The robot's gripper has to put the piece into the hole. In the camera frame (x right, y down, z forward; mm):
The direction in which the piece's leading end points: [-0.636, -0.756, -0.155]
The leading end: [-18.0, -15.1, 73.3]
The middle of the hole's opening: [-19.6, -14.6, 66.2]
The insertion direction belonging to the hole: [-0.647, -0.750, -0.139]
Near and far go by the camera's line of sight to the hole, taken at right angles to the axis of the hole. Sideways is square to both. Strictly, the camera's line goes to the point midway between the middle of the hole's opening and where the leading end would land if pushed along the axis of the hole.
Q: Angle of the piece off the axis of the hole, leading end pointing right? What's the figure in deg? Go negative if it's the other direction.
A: 1

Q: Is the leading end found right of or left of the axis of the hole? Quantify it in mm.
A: Right, 1.9 mm

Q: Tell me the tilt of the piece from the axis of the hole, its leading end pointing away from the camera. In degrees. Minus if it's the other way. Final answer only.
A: -1

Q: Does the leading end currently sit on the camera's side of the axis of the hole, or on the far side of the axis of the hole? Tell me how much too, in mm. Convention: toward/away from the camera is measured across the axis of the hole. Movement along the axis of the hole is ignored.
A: Far side, 6.8 mm
